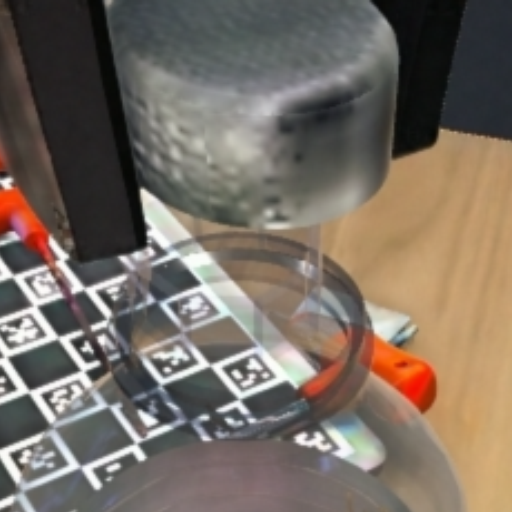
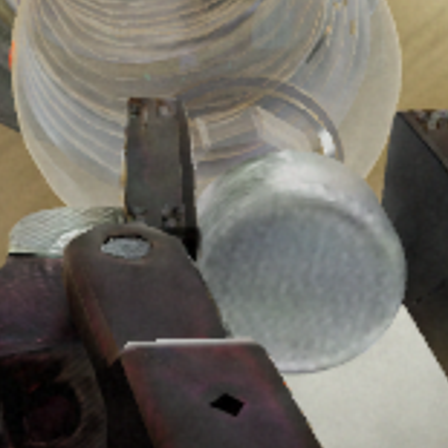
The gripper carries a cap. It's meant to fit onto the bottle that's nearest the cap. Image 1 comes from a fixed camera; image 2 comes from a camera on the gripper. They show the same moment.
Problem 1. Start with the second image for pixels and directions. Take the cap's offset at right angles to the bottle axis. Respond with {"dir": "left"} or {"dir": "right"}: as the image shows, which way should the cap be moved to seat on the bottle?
{"dir": "left"}
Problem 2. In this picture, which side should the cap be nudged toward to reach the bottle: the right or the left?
It should be nudged toward the left.
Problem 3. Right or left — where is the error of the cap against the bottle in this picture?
Right
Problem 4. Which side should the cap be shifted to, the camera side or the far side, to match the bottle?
The camera side, 1.5 mm.
